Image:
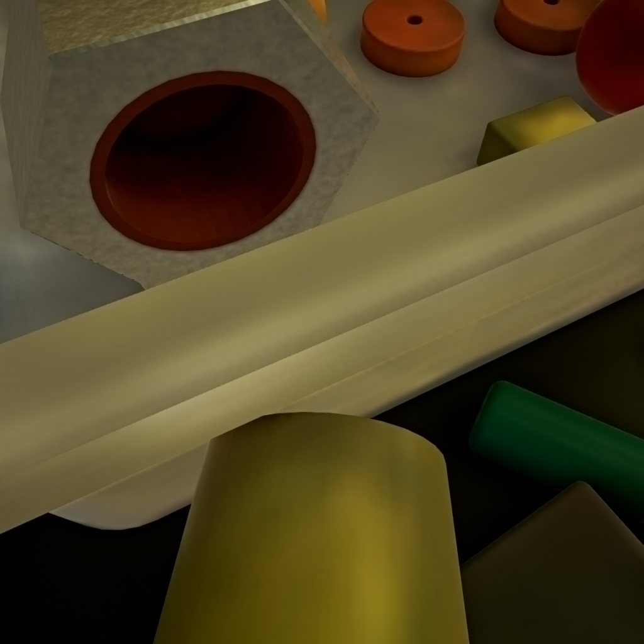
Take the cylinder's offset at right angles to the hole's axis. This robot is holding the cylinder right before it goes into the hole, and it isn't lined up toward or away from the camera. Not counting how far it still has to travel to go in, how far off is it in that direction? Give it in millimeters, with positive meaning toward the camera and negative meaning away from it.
+6.5 mm
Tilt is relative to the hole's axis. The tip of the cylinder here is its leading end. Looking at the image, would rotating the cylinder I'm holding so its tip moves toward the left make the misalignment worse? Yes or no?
No
